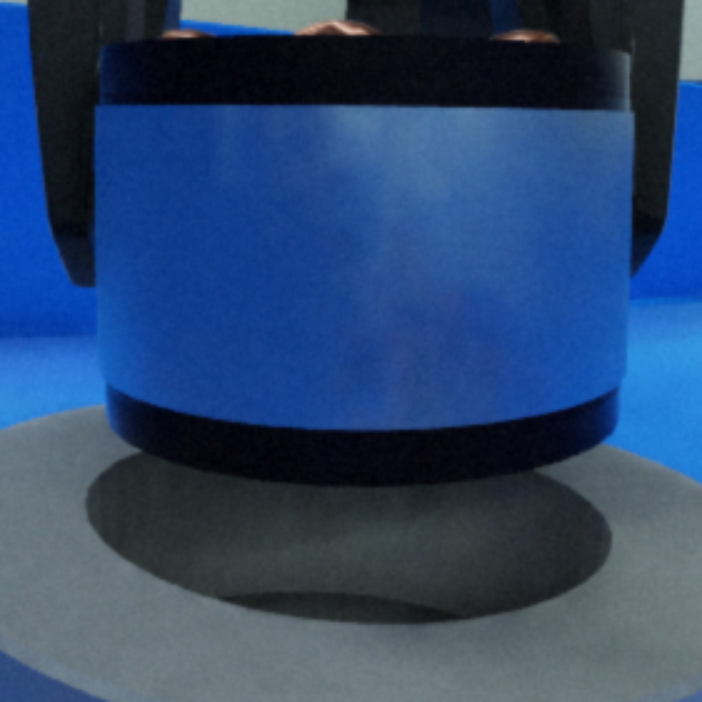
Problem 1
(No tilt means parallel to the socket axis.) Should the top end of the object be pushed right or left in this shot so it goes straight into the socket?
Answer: Right.

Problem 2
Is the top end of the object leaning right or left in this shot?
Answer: Left.

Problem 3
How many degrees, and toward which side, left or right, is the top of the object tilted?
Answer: 4 degrees, left
